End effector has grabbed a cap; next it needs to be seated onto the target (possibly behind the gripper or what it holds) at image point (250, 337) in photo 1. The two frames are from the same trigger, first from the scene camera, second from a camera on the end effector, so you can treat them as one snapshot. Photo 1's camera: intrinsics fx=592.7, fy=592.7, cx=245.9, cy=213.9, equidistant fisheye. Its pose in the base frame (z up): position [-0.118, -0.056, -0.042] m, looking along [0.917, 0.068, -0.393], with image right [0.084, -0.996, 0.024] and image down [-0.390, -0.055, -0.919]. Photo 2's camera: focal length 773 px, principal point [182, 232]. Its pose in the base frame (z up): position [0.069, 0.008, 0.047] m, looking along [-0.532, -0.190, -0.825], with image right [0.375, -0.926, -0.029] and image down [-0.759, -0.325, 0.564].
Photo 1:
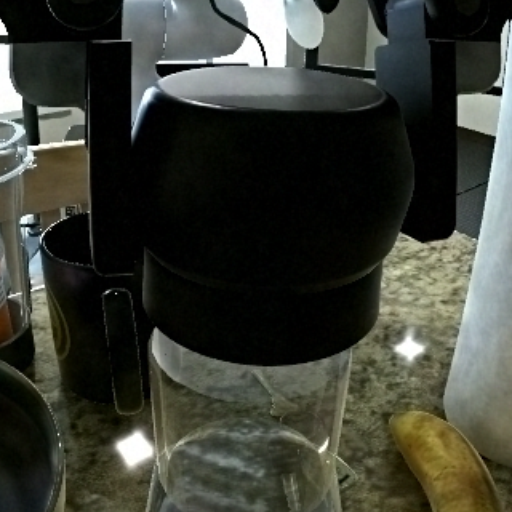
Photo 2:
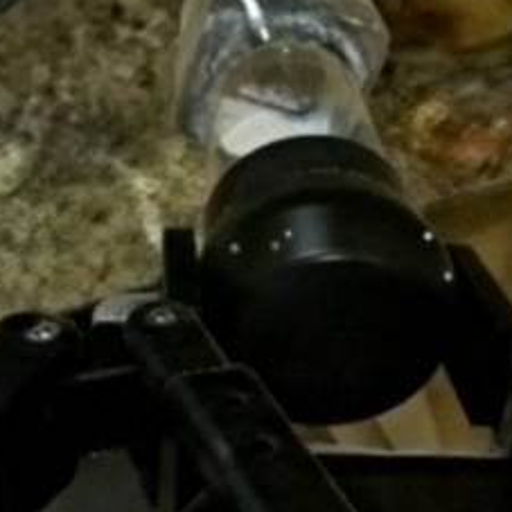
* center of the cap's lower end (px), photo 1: [261, 293]
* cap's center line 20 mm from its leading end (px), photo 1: [266, 202]
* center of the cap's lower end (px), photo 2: [305, 225]
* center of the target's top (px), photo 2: [296, 187]
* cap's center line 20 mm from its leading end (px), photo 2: [316, 278]
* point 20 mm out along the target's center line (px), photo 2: [304, 233]
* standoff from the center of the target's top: 12.5 mm
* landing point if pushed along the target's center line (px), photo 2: [300, 196]
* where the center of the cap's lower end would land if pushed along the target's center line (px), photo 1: [259, 344]
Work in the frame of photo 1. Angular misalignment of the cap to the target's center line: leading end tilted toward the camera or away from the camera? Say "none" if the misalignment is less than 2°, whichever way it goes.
none
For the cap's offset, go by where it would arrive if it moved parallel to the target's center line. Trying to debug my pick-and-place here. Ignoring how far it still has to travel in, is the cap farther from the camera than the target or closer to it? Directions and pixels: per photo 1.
Closer
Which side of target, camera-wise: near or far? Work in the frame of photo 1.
Near.
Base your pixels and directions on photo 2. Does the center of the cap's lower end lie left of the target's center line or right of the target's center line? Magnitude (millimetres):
right, 0.5 mm
